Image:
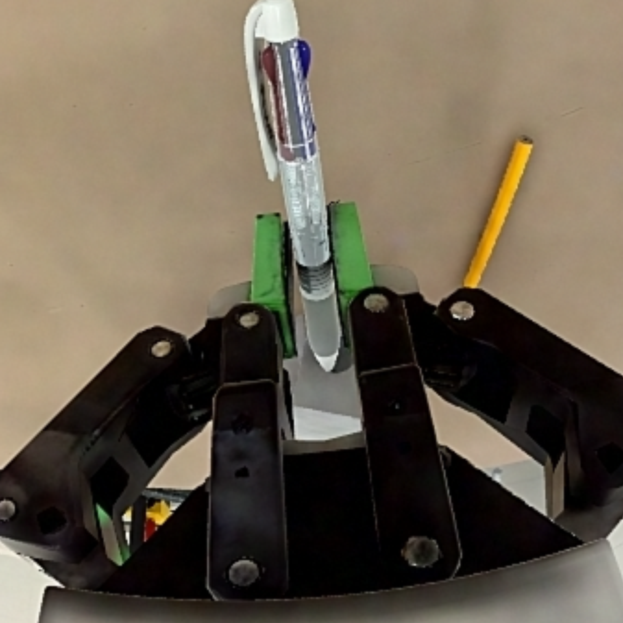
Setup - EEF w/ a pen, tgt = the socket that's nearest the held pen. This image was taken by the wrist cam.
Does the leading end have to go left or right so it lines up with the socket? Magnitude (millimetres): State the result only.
Right, 1 mm

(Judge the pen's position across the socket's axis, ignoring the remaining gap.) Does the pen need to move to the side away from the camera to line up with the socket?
Yes

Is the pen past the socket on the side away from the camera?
No

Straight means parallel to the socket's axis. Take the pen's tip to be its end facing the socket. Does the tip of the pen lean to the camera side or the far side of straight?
It leans to the camera side, by 7.7°.
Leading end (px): x=328, y=367
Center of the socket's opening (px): x=335, y=353
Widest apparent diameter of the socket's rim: 41 px
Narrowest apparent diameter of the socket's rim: 37 px
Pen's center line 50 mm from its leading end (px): x=317, y=287
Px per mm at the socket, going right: 2.6
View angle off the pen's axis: 30.3°
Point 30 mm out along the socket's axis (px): x=346, y=323
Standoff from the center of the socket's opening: 2 mm
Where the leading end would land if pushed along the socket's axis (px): x=327, y=369
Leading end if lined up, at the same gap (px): x=336, y=351
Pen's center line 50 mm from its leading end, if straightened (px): x=346, y=314
